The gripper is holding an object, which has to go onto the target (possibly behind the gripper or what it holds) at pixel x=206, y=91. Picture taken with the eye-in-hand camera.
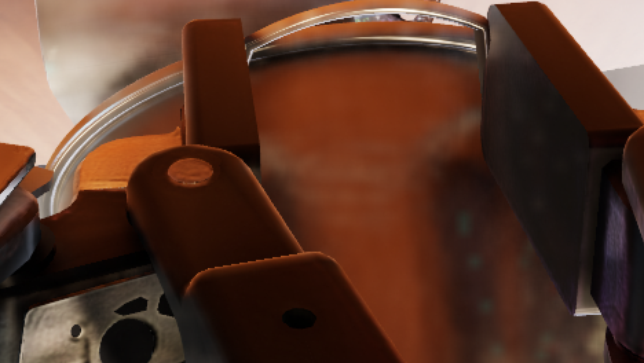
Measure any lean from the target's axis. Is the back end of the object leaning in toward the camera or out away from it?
toward
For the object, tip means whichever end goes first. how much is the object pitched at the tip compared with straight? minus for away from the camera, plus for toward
-18.7°
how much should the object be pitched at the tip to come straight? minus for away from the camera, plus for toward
+18.7°
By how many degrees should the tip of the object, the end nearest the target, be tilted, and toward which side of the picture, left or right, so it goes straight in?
1.8° to the left
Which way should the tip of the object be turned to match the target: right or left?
Left
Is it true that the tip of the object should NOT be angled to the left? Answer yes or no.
no
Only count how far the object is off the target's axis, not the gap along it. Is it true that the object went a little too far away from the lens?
Yes
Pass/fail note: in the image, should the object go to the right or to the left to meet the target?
To the left
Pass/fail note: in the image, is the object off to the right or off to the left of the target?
Off to the right
